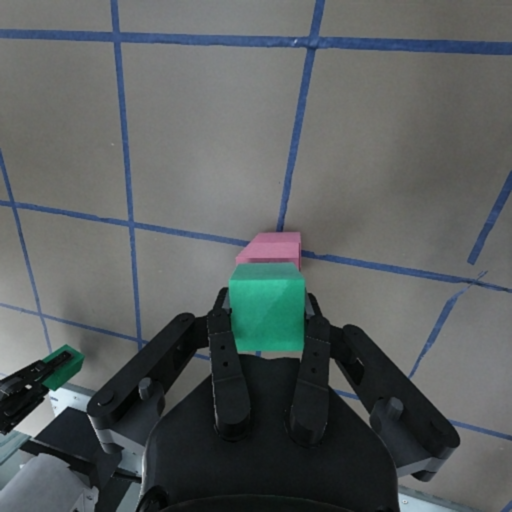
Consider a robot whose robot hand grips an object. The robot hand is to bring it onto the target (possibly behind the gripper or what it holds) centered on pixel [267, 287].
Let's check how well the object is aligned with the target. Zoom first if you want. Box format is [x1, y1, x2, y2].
[190, 210, 310, 330]
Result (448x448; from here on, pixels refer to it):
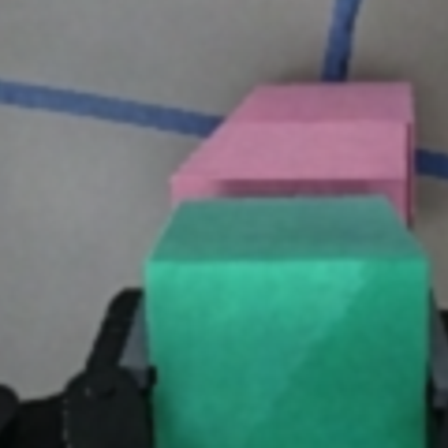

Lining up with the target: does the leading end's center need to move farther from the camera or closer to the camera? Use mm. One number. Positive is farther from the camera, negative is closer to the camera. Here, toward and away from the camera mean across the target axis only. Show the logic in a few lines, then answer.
Leading end at (284, 300), target at (289, 290)
Gap along the axis ≈ 10.8 mm
Pushed straight on, it lands at (290, 280)
Its miss has a component of 10.3 px closer to the camera
Scale that way ≈ 3.59 px/mm
Offset = 10.3 / 3.59 = 2.9 mm
So: 2.9

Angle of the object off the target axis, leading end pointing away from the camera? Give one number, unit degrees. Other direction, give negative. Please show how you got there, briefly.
Leading end at (284, 300)
30 mm back along its center line: (286, 352)
If it were straight, that would be at (263, 368)
The difference has a component of 21.2 px closer to the camera
At about 4.36 px/mm, that's 21.2 / 4.36 = 4.9 mm
Its rear end leans asin(4.9 / 30) = 9° that way, so its leading end points farther from the camera
So: 9

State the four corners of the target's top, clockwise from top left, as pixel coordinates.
(168, 176), (408, 178), (405, 400), (186, 386)

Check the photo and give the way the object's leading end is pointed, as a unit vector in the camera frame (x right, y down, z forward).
[0.04, -0.18, 0.98]
